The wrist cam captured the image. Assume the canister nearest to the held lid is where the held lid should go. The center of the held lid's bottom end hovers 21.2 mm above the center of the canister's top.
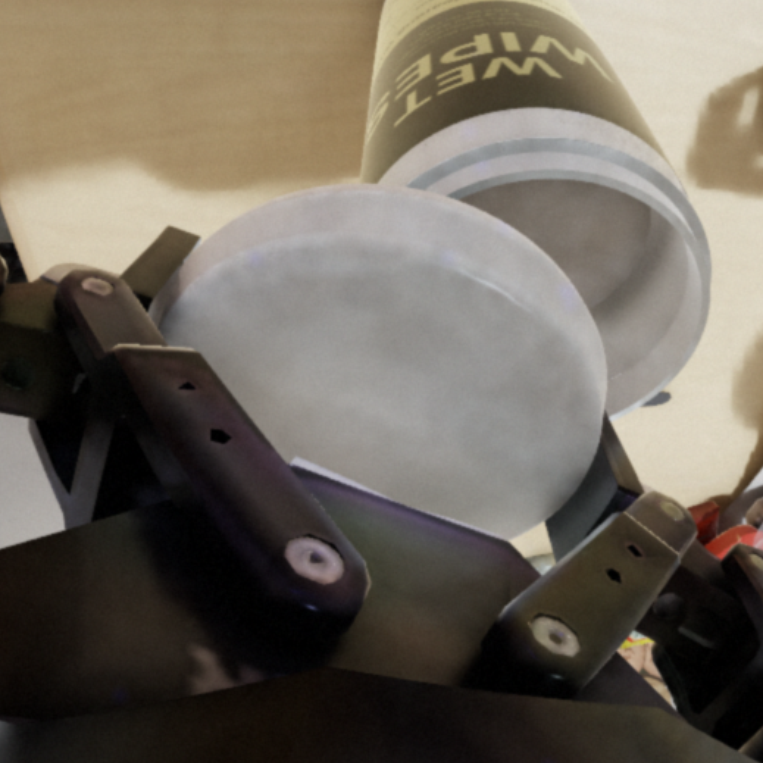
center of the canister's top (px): [539, 327]
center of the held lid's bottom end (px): [378, 379]
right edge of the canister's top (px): [710, 318]
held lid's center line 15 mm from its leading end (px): [367, 436]
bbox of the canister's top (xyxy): [362, 172, 712, 440]
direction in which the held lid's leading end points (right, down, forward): [0.10, -0.68, 0.72]
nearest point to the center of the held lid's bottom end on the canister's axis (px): [551, 398]
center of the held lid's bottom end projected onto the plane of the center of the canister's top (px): [382, 308]
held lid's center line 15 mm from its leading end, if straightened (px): [375, 440]
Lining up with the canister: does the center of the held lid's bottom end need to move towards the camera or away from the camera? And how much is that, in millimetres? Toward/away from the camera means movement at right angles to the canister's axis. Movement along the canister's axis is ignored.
away, 8 mm
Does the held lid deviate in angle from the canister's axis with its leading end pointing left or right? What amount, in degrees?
right, 4.8°
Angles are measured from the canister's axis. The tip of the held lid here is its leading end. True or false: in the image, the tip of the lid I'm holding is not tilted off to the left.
True
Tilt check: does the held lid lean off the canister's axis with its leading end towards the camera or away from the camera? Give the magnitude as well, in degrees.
away, 3.4°
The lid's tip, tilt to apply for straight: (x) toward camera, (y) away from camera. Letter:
x
